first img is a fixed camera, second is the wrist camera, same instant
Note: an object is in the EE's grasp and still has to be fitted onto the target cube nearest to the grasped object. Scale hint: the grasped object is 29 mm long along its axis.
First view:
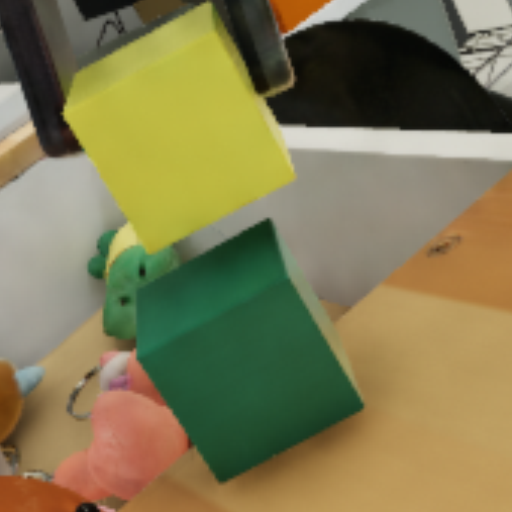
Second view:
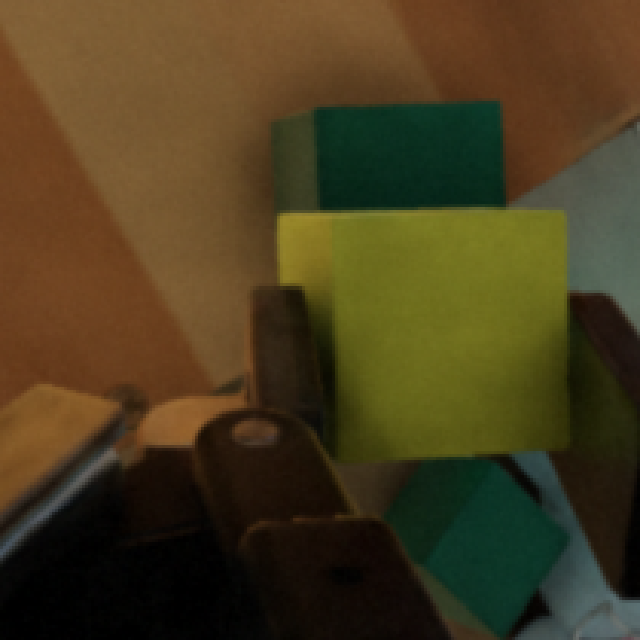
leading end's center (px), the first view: [219, 192]
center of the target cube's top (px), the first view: [205, 282]
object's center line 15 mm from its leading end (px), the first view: [179, 122]
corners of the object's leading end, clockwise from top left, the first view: [151, 203], [283, 133], [297, 179], [148, 257]
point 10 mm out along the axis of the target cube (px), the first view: [177, 236]
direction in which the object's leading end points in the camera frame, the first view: [0.46, 0.82, 0.34]
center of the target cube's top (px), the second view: [414, 202]
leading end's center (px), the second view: [381, 314]
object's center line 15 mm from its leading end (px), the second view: [415, 324]
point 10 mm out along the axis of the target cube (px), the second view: [438, 201]
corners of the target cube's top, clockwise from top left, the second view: [313, 105], [503, 98], [512, 295], [323, 308]
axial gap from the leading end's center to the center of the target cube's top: 8 mm
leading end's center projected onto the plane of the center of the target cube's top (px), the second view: [363, 310]
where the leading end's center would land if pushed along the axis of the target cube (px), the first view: [241, 229]

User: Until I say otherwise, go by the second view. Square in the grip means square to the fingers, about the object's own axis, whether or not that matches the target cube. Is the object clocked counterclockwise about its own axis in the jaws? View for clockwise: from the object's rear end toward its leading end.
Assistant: yes

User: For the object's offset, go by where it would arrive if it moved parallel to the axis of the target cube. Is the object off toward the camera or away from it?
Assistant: toward

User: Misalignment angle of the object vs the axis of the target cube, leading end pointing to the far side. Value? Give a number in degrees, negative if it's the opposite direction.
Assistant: 1

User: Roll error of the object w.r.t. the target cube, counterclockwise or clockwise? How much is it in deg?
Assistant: 1 deg clockwise

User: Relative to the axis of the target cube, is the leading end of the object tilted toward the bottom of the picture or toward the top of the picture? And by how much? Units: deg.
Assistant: 1 deg up

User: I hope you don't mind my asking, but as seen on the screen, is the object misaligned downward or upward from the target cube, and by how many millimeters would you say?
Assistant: Downward, 16 mm

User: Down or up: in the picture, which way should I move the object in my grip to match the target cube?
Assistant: up

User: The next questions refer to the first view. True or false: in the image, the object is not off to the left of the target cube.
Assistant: True
